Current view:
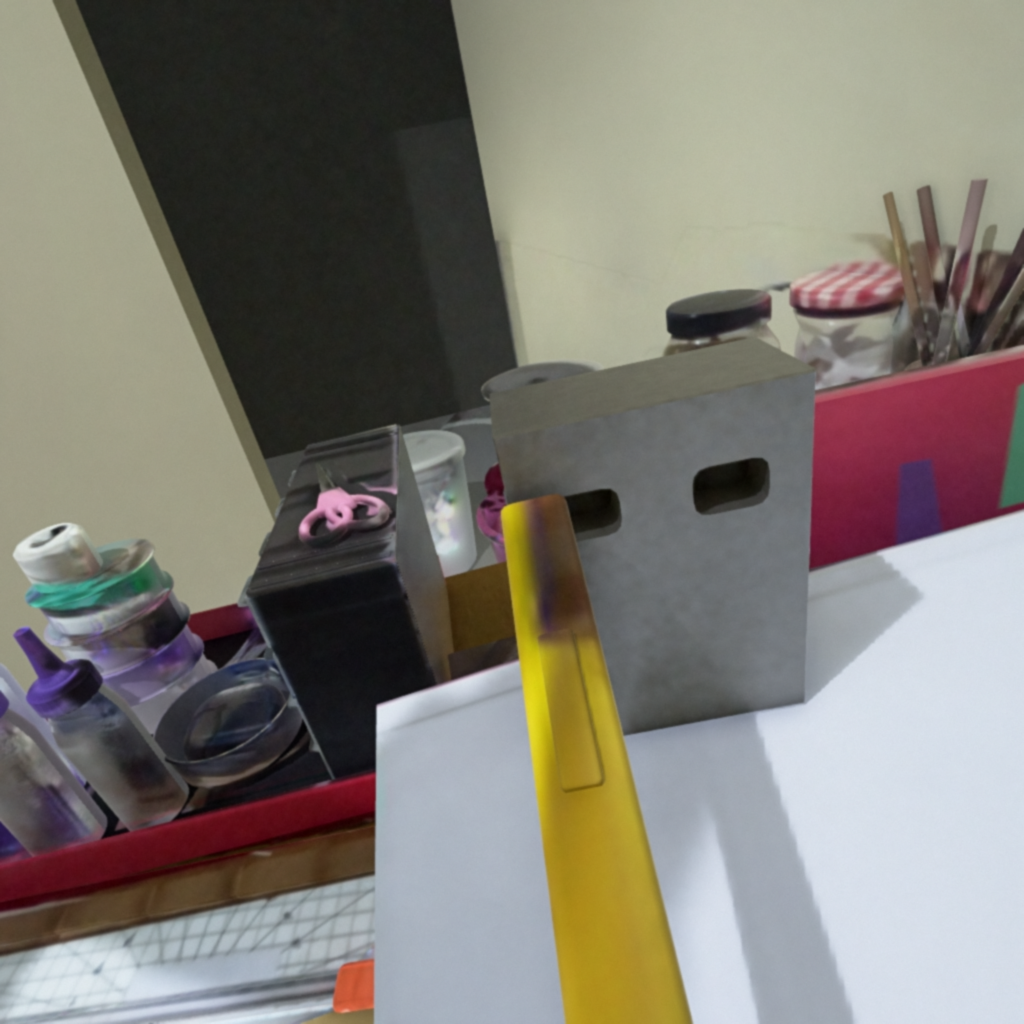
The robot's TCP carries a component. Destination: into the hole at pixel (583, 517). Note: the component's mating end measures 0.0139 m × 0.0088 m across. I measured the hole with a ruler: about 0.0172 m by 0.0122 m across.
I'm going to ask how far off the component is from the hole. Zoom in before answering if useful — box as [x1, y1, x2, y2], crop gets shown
[330, 340, 690, 700]
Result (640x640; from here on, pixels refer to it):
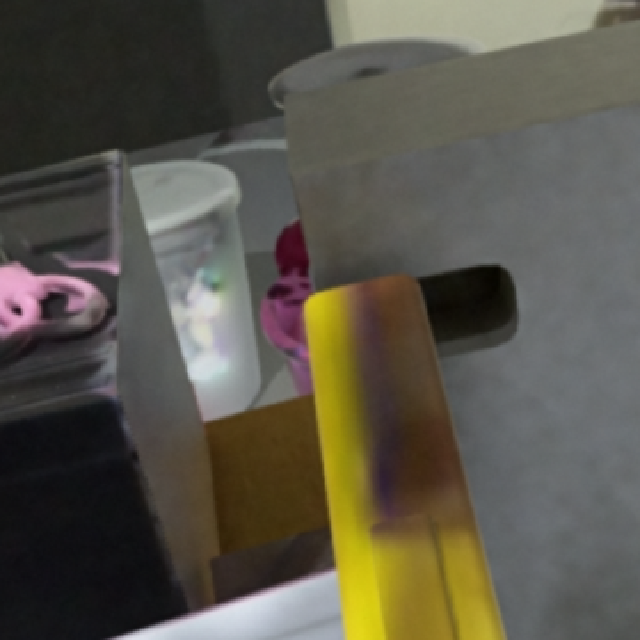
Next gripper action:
Tilt the component's rear end 16 degrees to the near side, pivoting on its leading end. Roll it 3 degrees clockwise, as seen from its rear end. Move the component 9.8 mm right and 9.0 mm to the far side. Then push it straight in.
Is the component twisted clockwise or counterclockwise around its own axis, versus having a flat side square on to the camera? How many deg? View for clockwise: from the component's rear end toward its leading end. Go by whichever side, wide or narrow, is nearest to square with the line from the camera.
4 degrees counterclockwise
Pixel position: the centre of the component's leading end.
[362, 298]
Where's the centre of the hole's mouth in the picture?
[450, 314]
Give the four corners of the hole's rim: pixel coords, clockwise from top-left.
[375, 286], [511, 258], [522, 341], [391, 368]
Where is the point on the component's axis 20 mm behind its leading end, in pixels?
[386, 428]
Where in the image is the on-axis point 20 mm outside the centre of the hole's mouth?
[478, 400]
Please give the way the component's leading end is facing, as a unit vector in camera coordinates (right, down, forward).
[-0.10, -0.69, 0.72]
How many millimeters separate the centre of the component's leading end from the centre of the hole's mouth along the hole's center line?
6.7 mm
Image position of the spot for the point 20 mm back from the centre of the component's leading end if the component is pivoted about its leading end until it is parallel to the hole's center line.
[379, 388]
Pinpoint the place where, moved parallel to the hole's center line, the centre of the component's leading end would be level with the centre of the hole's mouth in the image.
[357, 273]
